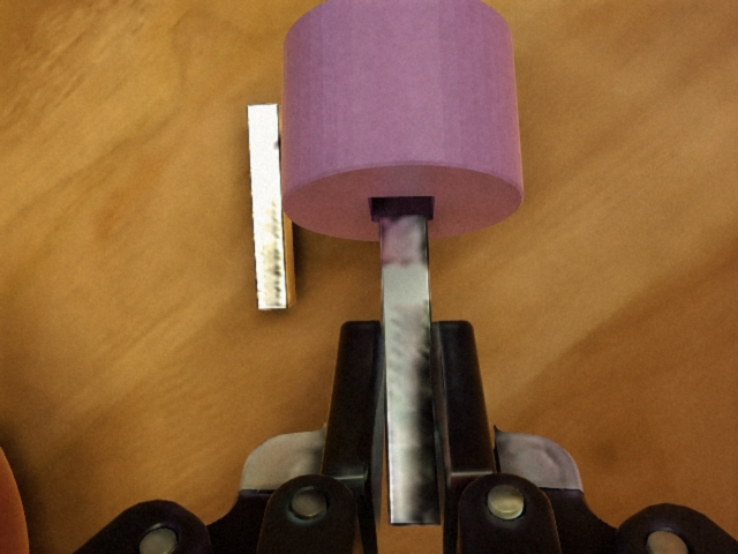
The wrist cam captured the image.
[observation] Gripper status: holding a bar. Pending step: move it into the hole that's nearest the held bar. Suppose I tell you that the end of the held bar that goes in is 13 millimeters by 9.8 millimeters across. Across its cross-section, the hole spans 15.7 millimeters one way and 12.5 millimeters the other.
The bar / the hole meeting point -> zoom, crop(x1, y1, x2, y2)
crop(190, 120, 580, 510)
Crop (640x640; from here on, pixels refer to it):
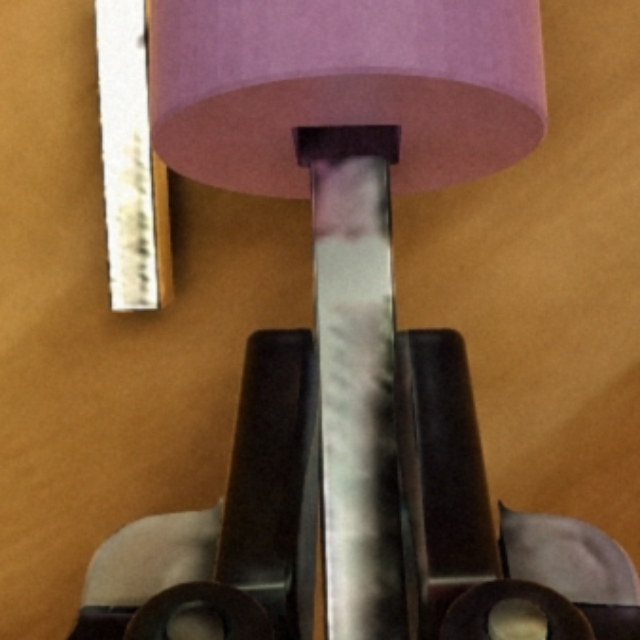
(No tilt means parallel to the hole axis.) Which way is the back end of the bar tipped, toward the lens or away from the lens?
Toward the lens
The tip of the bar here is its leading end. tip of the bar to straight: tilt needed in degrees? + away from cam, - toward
-2.0°
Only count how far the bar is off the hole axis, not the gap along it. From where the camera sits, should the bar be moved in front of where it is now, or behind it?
in front
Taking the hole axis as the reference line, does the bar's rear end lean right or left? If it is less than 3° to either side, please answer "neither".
neither
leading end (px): (350, 172)
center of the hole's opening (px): (347, 146)
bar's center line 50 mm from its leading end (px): (358, 595)
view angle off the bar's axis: 70.9°
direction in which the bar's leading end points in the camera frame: [0.00, -0.97, 0.26]
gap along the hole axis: 1.3 mm
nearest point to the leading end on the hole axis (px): (347, 157)
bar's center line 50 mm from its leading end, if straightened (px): (364, 595)
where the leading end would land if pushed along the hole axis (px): (350, 161)
